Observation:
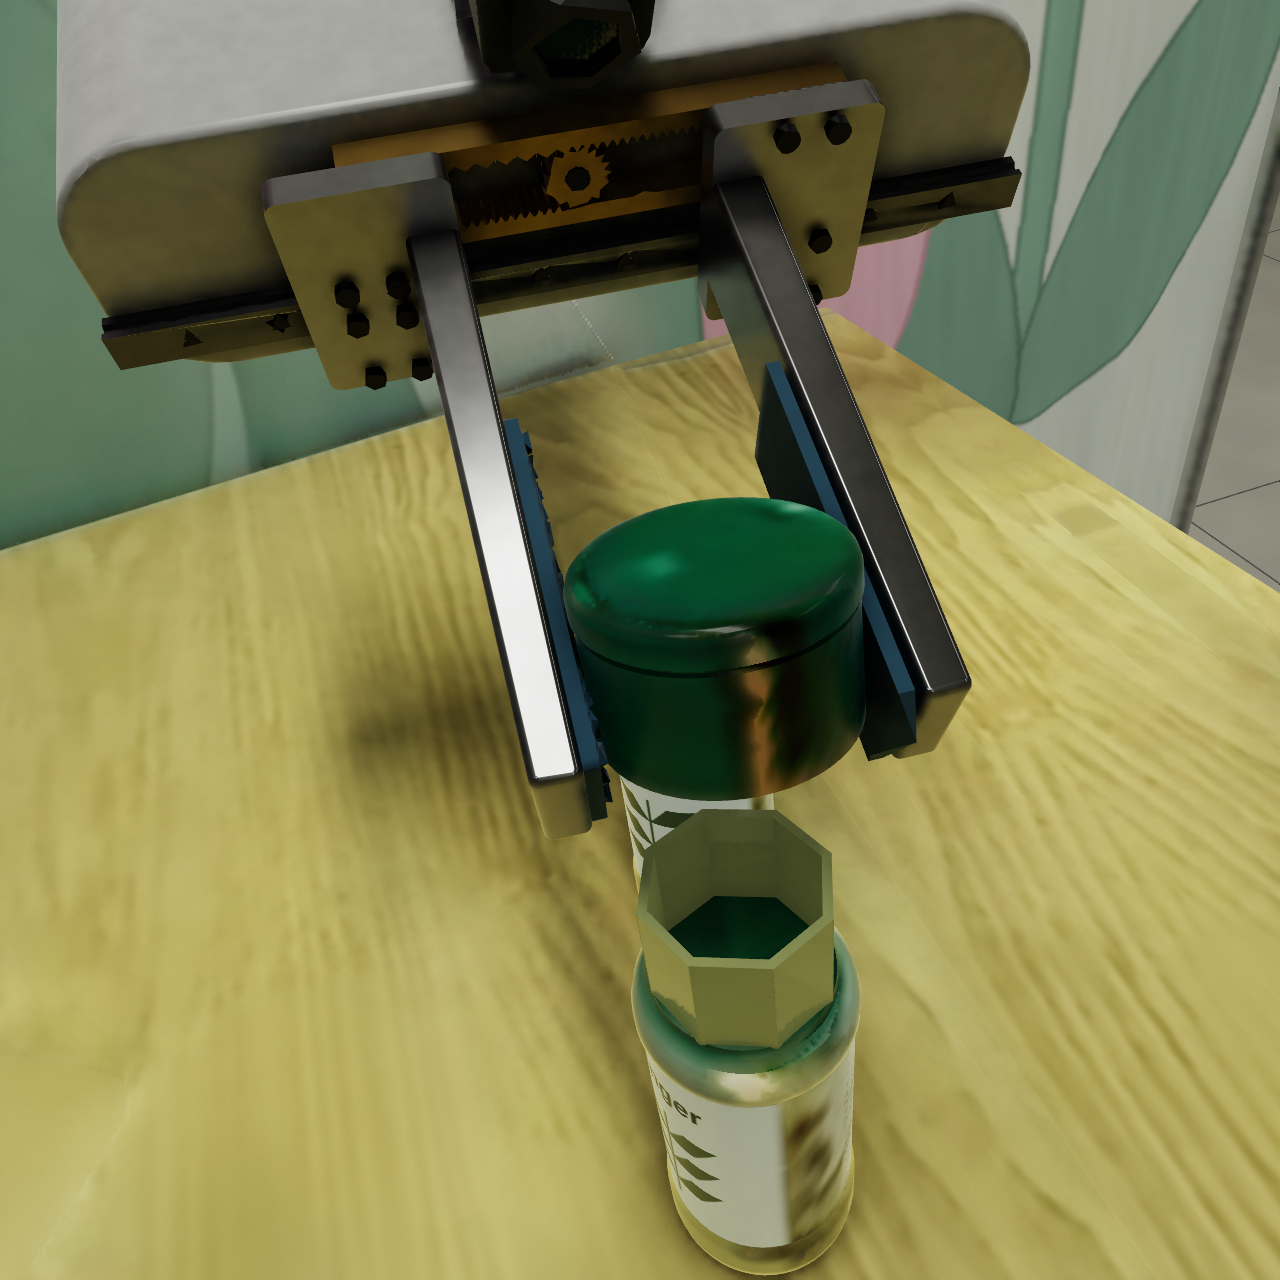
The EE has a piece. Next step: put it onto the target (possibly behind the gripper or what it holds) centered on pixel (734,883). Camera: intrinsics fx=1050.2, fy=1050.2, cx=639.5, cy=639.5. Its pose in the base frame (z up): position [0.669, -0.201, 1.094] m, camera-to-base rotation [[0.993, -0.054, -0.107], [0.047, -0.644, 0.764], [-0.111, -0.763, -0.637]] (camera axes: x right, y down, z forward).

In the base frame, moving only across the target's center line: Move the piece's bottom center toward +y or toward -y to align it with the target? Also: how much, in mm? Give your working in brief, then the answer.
Move to the right ≈ -1.0 mm, along [1.00, 0.04, 0.00]
Move further from the camera ≈ -5.8 mm, along [-0.04, 1.00, 0.00]
y: -1.0 × 0.04 + -5.8 × 1.0 = -5.8 mm
=> 5.8 mm -y
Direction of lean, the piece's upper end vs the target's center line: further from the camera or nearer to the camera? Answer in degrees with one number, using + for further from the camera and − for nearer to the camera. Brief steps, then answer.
If it were straight, the piece would be seen about 46° from end-on
It's seen about 54° from end-on
Its upper end leans 54 - 46 = 8° further from the camera, so its bottom points nearer to the camera
=> 8
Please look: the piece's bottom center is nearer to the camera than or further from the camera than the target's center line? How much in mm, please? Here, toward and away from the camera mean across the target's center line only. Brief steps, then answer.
Bottom at (728, 715), target at (734, 883)
Gap along the axis ≈ 27.1 mm
Pushed straight on, it lands at (739, 850)
Its miss has a component of 32.8 px further from the camera
Scale that way ≈ 5.69 px/mm
Offset = 32.8 / 5.69 = 5.8 mm
=> 5.8 mm further
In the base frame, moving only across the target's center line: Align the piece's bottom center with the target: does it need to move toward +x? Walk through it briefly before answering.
Move to the right ≈ -1.0 mm, along [1.00, 0.04, 0.00]
Move further from the camera ≈ -5.8 mm, along [-0.04, 1.00, 0.00]
x: -1.0 × 1.0 + -5.8 × -0.04 = -0.8 mm
=> No
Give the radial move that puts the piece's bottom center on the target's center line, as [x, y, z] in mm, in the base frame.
[-0.8, -5.8, 0.0]
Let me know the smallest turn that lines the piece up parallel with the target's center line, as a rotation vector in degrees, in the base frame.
[9, 2, 0]
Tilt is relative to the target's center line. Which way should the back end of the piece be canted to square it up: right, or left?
It should be canted right.
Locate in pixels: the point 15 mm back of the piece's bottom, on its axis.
(716, 614)
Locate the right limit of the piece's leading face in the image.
(864, 701)
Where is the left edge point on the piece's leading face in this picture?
(595, 729)
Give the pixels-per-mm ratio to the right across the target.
7.2
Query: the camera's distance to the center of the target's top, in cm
15.2 cm
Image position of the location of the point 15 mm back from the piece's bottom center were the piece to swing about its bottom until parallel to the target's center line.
(721, 625)
